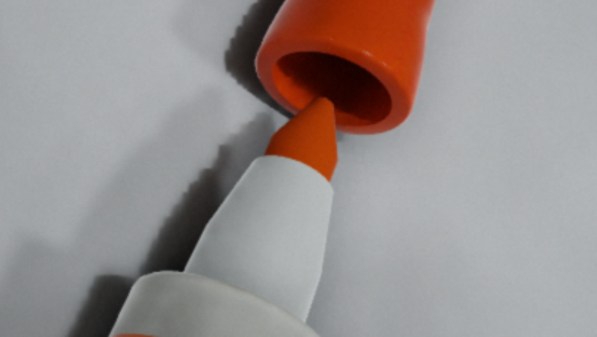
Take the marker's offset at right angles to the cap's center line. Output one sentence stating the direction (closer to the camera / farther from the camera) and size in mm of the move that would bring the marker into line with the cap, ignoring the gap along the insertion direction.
Move it 1.7 mm farther from the camera.
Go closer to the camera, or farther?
Farther.
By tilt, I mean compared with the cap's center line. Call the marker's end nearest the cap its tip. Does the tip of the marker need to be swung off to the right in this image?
No.
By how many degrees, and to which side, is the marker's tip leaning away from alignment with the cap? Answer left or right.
2 degrees, right
